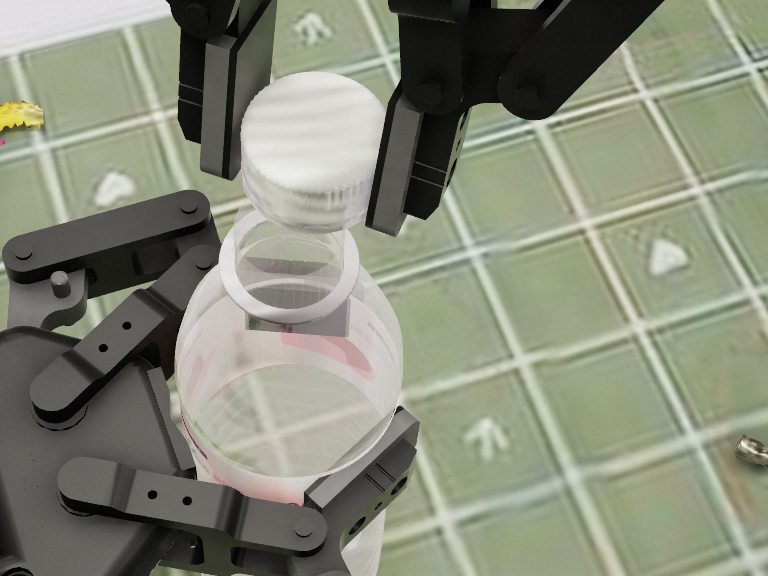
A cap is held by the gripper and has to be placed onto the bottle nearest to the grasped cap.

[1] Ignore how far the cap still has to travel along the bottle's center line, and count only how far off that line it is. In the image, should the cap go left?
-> Yes

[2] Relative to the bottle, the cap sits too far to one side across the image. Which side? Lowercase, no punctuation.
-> right

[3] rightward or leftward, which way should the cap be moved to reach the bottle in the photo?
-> leftward

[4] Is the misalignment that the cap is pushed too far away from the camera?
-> No

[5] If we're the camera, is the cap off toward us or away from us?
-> toward us

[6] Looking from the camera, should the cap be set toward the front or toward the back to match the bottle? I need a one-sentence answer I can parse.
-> It should be set toward the back.
